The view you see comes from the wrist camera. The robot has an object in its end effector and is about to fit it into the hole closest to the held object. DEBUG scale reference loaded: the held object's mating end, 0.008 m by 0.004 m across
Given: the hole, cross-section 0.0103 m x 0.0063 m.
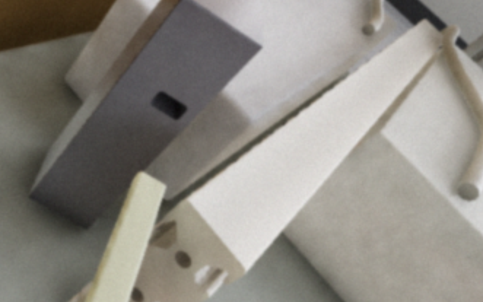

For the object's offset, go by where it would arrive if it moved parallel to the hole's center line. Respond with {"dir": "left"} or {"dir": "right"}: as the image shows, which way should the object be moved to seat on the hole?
{"dir": "right"}
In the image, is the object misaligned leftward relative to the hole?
Yes
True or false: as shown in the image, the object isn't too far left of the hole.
False
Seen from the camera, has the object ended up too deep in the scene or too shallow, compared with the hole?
Too deep
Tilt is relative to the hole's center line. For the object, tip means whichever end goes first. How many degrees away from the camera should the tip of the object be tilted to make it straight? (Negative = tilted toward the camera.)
3°
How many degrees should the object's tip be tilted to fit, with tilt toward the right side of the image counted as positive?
-6°
